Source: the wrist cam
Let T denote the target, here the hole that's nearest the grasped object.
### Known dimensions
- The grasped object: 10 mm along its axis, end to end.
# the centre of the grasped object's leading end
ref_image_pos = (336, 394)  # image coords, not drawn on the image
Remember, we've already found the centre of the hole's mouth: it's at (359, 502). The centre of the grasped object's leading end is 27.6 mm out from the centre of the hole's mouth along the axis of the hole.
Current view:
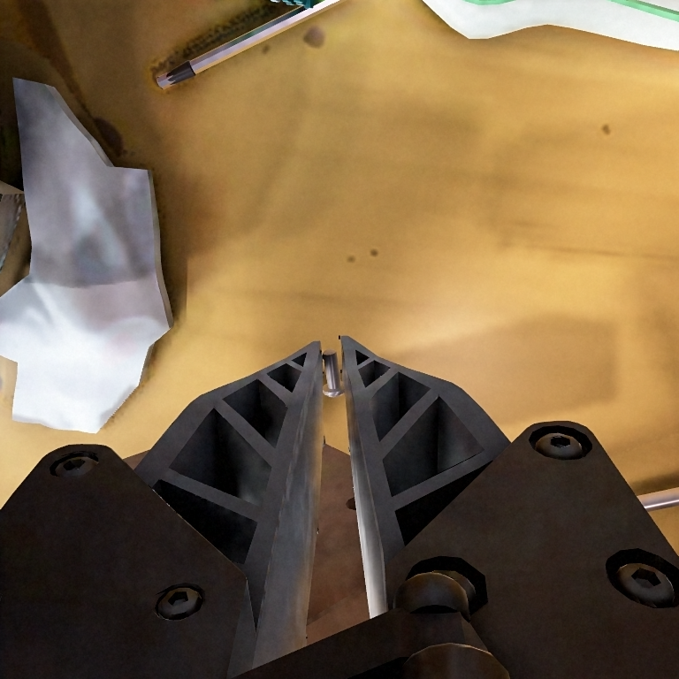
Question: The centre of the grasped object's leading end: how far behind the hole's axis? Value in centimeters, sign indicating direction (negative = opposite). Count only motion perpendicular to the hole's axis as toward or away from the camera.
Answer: -0.4
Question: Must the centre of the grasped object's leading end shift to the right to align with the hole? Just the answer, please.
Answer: Yes
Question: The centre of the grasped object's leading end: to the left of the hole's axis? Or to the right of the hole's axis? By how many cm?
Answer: 0.2 cm left
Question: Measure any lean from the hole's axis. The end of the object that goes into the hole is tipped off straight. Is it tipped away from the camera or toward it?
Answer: away
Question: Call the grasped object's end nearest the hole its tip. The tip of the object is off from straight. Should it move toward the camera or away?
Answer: toward
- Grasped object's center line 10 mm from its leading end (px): (329, 349)
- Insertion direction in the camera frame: [0.13, 0.96, 0.25]
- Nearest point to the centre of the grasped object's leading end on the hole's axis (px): (343, 386)
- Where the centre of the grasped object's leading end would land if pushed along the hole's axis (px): (352, 513)
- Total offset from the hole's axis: 0.4 cm
